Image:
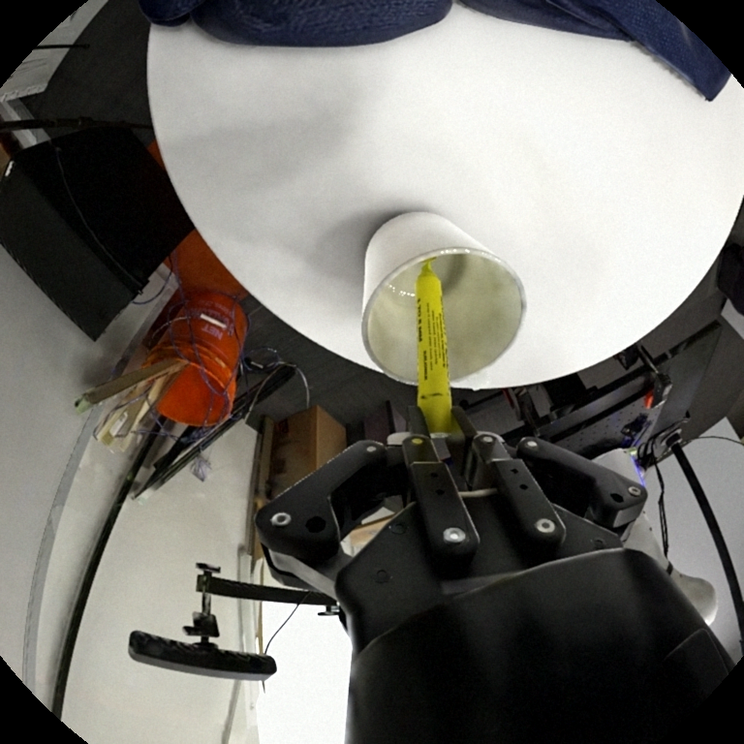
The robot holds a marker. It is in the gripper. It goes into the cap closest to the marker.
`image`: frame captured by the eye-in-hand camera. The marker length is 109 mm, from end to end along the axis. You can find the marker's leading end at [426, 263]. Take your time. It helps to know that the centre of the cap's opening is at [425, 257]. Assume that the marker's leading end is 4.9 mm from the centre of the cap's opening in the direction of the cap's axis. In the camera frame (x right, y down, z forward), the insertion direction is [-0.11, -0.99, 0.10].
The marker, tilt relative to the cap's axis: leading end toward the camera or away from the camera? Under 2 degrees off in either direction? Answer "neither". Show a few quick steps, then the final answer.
If it were straight, the marker would be seen about 66° from end-on
It's seen about 52° from end-on
Its rear end leans 66 - 52 = 14° toward the camera, so its leading end points away from the camera
So: Away
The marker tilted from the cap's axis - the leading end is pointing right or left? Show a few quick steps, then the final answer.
Leading end at [426, 263]
50 mm back along its center line: [431, 332]
If it were straight, that would be at [438, 338]
The difference has a component of 5.6 px left
At about 1.68 px/mm, that's 5.6 / 1.68 = 3.3 mm
Its rear end leans asin(3.3 / 50) = 4° that way, so its leading end points right
So: Right
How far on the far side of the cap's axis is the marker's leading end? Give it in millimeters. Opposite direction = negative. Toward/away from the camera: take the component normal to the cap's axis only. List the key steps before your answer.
Leading end at [426, 263], cap at [425, 257]
Gap along the axis ≈ 4.9 mm
Pushed straight in, it lands at [425, 256]
Its miss has a component of 1.4 px toward the camera
Scale that way ≈ 0.63 px/mm
Offset = 1.4 / 0.63 = 2.2 mm
So: -2.2
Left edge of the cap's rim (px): [414, 259]
